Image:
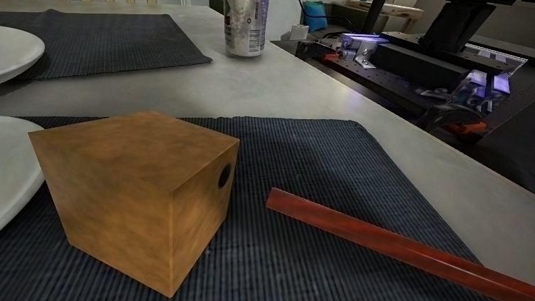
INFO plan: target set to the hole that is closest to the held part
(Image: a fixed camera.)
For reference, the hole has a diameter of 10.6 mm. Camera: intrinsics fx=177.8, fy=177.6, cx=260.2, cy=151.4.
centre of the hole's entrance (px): (224, 176)
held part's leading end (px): (269, 196)
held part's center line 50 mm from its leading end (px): (401, 248)
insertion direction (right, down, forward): [-0.93, -0.31, 0.18]
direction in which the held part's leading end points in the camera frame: [-0.93, -0.32, 0.18]
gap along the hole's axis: 21.2 mm
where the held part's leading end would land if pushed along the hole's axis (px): (222, 178)
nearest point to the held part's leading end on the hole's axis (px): (270, 193)
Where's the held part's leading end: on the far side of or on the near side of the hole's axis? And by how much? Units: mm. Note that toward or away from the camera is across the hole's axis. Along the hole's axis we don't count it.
near side, 1.8 mm
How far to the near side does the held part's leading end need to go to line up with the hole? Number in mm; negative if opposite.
-1.8
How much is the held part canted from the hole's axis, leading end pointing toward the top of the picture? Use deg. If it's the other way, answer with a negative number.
1
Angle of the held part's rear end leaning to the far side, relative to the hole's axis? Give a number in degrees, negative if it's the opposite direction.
0
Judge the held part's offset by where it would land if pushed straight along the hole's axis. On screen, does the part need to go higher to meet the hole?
Yes
